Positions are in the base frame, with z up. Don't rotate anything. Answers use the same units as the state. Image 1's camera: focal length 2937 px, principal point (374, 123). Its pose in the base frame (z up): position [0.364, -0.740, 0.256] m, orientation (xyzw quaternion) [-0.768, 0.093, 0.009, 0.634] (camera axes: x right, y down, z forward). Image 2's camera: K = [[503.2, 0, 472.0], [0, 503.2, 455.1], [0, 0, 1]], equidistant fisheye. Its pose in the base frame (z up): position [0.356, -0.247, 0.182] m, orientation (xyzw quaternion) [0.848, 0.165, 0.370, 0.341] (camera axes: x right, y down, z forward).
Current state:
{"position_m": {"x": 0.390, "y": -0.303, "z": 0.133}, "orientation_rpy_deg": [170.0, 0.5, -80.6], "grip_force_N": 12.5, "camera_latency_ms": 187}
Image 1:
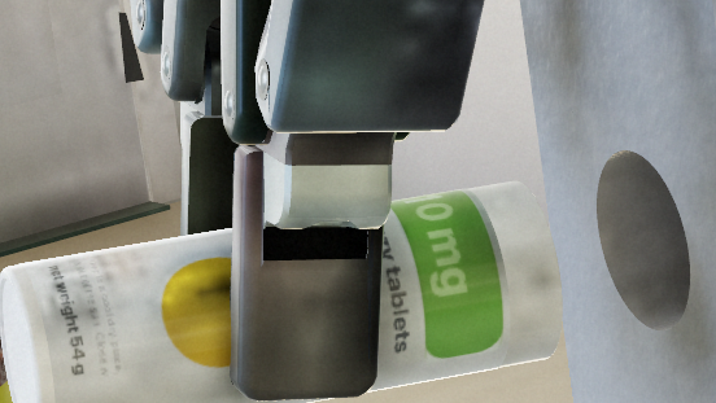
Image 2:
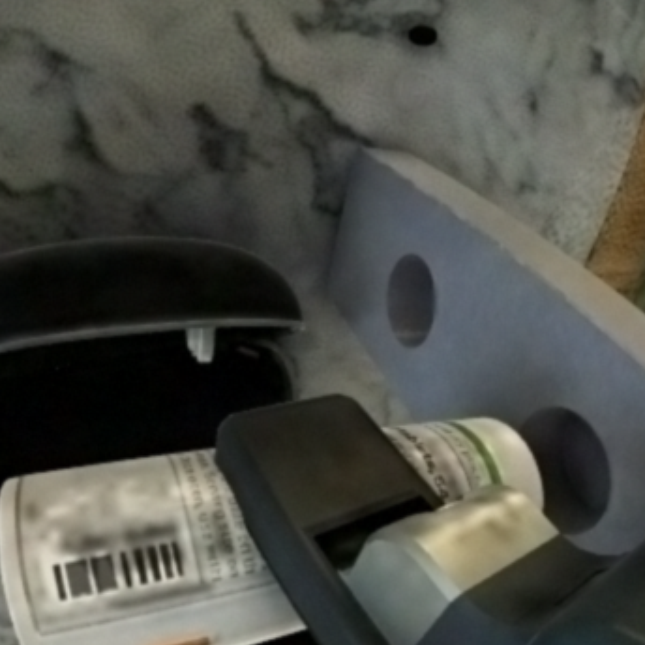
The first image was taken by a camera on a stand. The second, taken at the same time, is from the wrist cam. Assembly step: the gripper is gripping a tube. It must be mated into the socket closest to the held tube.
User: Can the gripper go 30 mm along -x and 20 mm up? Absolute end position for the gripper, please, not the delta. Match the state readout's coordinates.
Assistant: {"x": 0.360, "y": -0.303, "z": 0.153}
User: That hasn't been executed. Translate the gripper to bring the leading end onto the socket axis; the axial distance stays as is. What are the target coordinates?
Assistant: {"x": 0.390, "y": -0.303, "z": 0.133}
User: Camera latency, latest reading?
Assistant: 187 ms
